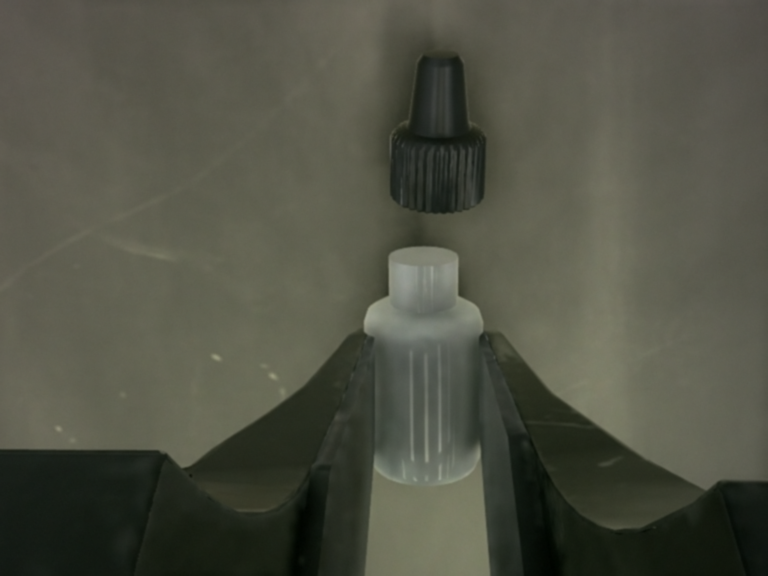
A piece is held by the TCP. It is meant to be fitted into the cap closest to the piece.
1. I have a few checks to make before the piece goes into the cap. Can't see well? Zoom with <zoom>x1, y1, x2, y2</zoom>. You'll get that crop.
<zoom>160, 100, 600, 540</zoom>
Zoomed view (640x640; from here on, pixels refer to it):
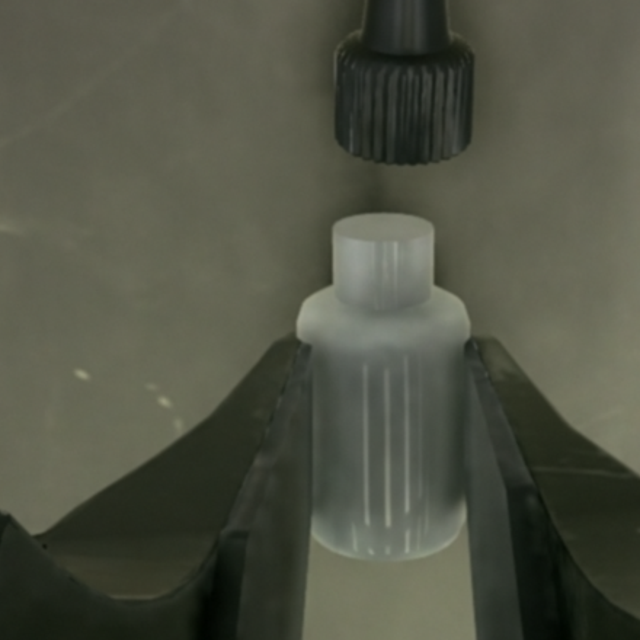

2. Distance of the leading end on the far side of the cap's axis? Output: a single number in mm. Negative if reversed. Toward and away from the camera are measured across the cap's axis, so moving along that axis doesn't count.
-2.9

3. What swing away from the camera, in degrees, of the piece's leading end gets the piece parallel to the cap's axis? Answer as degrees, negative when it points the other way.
-12

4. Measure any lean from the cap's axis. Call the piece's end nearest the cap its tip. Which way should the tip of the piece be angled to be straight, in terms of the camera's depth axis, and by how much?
Toward the camera, 12°

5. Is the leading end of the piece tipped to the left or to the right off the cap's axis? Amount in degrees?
left, 1°

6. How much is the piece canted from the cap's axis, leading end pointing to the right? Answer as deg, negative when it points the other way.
-1
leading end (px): (383, 227)
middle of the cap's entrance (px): (402, 139)
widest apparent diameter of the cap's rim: 111 px
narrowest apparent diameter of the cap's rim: 46 px
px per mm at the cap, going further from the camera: 3.6
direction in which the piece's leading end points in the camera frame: [-0.01, -0.95, -0.32]
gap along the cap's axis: 10.0 mm
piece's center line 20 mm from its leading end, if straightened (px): (379, 366)
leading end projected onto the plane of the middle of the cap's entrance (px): (384, 149)
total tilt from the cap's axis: 12°
